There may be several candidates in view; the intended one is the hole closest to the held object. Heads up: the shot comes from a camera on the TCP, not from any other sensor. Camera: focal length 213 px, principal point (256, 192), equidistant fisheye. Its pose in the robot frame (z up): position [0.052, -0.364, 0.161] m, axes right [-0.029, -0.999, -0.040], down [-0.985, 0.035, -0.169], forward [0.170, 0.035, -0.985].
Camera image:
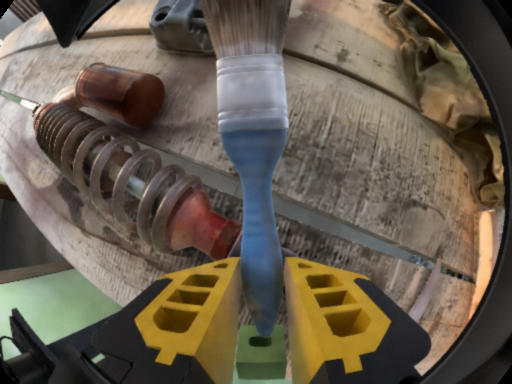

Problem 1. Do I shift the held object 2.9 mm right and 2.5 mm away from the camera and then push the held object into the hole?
Not yet. That move goes the wrong way. Tilt the held object's tail end 4° toward the camera, pivoting on its leading end. Move the held object 2.9 mm left and 2.5 mm away from the camera. Then push it straight in.

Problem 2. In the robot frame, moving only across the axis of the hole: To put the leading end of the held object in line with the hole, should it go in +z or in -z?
-z

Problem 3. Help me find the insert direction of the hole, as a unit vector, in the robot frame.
[-0.93, 0.00, -0.36]

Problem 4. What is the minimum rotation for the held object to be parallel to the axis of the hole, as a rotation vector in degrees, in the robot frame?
[0, -4, -1]

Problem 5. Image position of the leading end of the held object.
(265, 336)

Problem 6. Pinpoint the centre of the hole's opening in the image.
(260, 341)

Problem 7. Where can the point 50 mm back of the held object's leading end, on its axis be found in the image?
(261, 257)

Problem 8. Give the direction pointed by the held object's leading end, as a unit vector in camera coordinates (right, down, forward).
[0.06, 0.99, 0.13]

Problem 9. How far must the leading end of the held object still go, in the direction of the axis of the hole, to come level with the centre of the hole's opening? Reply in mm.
7.5 mm

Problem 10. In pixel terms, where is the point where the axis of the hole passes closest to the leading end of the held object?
(260, 333)

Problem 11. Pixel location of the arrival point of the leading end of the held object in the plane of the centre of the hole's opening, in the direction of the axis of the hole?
(265, 344)
